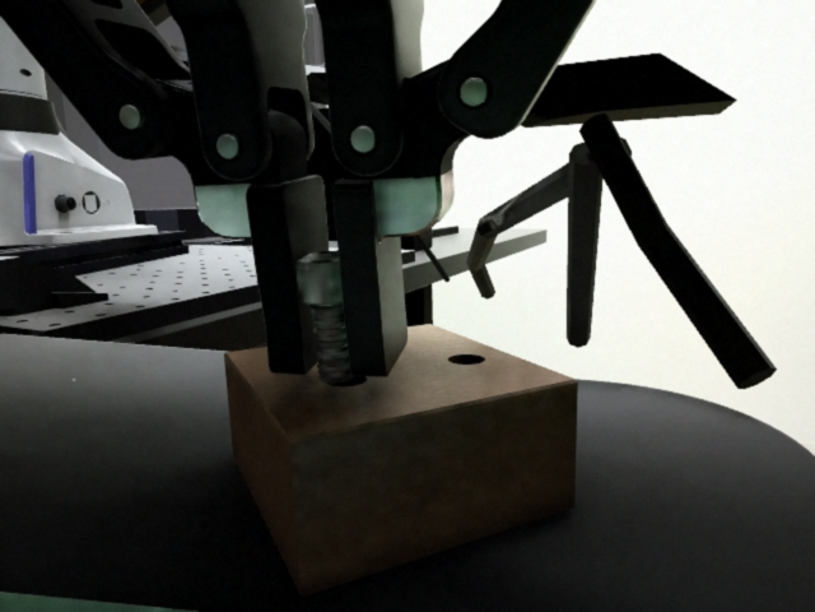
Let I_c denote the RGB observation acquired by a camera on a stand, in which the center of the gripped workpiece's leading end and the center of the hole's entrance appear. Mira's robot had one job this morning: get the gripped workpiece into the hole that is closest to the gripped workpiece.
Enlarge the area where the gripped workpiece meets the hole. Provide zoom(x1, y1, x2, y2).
zoom(200, 220, 400, 420)
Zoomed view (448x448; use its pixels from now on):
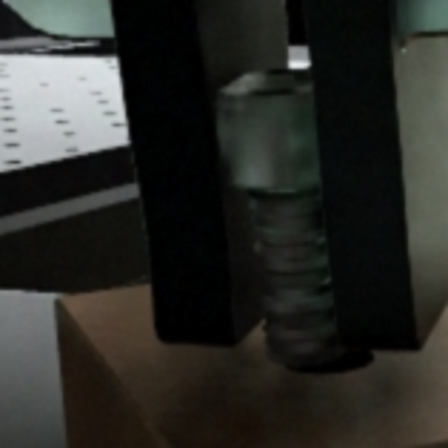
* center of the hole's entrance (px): (329, 359)
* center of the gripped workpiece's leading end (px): (307, 348)
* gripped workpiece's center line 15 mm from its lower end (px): (292, 191)
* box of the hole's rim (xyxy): [282, 345, 375, 374]
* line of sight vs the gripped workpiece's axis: 67°
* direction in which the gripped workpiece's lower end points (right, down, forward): [0.06, 0.95, 0.29]
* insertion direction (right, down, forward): [0.03, 0.98, 0.19]
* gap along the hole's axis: 2.6 mm
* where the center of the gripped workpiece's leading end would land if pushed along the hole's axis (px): (309, 376)

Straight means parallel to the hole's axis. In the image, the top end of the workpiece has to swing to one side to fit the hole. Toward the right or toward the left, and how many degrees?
Toward the right, 2°

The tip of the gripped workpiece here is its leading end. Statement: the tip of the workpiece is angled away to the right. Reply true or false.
true

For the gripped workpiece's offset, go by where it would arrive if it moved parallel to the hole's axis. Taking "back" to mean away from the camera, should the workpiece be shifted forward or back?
back

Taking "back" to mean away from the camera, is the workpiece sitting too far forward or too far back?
too far forward

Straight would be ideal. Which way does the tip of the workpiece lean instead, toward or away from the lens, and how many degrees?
Away from the lens, 6°

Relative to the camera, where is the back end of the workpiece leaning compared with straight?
Toward the camera
